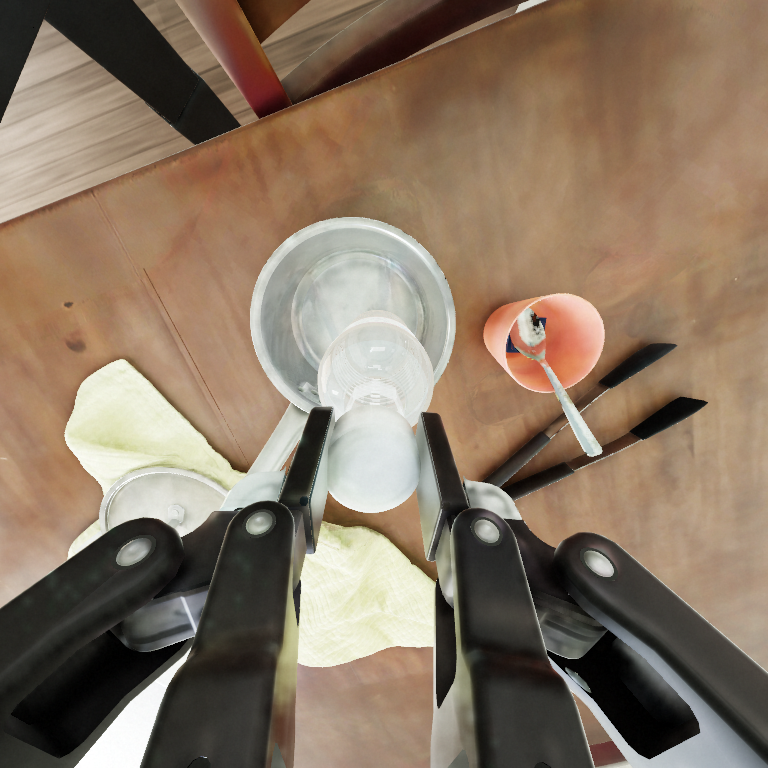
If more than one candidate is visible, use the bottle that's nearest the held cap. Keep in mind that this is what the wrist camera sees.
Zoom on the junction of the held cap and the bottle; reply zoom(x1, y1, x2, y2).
zoom(310, 360, 460, 510)
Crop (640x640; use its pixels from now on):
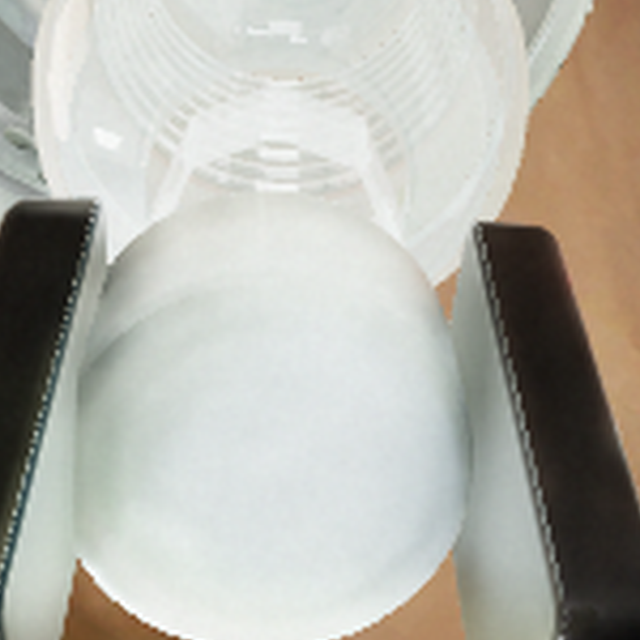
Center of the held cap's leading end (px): (264, 364)
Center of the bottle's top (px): (274, 247)
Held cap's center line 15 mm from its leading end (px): (263, 465)
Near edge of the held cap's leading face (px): (273, 188)
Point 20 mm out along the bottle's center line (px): (269, 347)
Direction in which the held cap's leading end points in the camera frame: [-0.03, -0.27, 0.96]
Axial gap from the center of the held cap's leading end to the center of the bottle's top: 20 mm
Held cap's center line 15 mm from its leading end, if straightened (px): (259, 469)

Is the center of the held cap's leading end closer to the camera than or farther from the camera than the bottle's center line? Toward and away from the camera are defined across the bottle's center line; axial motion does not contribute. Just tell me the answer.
Farther

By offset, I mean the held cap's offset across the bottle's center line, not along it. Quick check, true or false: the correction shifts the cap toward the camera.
True
